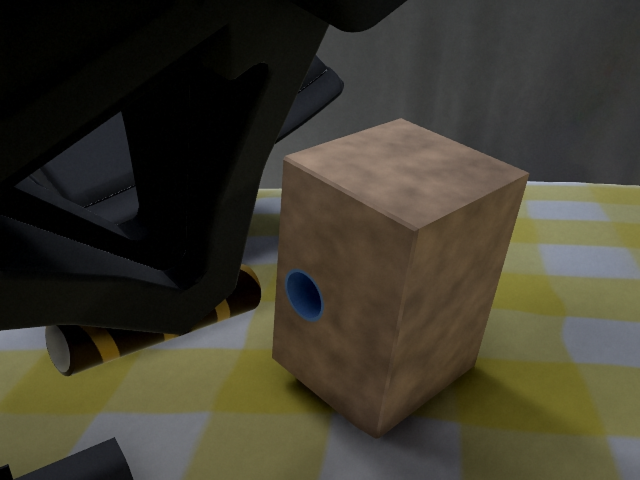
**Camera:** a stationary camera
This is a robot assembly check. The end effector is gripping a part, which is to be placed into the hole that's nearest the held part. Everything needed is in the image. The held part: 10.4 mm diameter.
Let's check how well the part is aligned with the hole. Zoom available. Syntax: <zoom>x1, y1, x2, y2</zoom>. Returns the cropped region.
<zoom>170, 170, 350, 350</zoom>
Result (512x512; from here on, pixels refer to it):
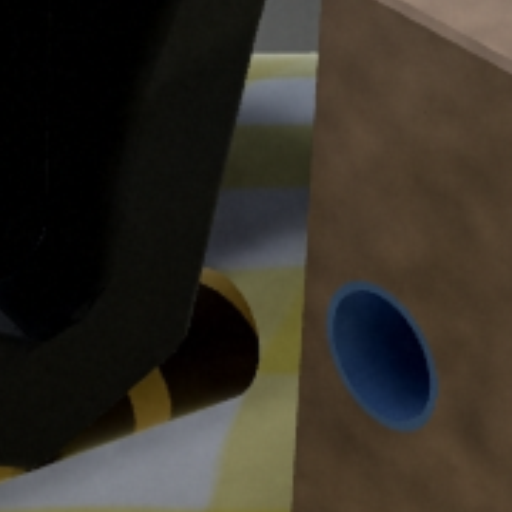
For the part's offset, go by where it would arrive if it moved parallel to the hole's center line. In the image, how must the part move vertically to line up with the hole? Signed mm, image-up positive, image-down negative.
-7 mm
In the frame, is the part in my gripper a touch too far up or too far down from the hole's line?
up
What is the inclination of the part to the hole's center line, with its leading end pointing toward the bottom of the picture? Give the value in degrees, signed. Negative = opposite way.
+5.4
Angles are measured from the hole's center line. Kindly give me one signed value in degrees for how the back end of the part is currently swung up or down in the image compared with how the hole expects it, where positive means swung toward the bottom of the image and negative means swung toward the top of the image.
-5.4°
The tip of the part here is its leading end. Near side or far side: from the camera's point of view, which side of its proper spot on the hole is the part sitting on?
Near side
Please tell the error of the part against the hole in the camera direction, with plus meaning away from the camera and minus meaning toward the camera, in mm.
-4 mm
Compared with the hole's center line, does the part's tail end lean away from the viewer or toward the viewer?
toward
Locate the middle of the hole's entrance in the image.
(380, 356)
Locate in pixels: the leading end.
(229, 328)
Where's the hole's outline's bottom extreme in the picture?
(411, 420)
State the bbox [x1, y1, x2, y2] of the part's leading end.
[186, 265, 273, 391]
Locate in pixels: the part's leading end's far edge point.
(193, 346)
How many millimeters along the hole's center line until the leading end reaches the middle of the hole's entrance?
14 mm
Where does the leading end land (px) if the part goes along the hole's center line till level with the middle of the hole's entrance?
(364, 264)
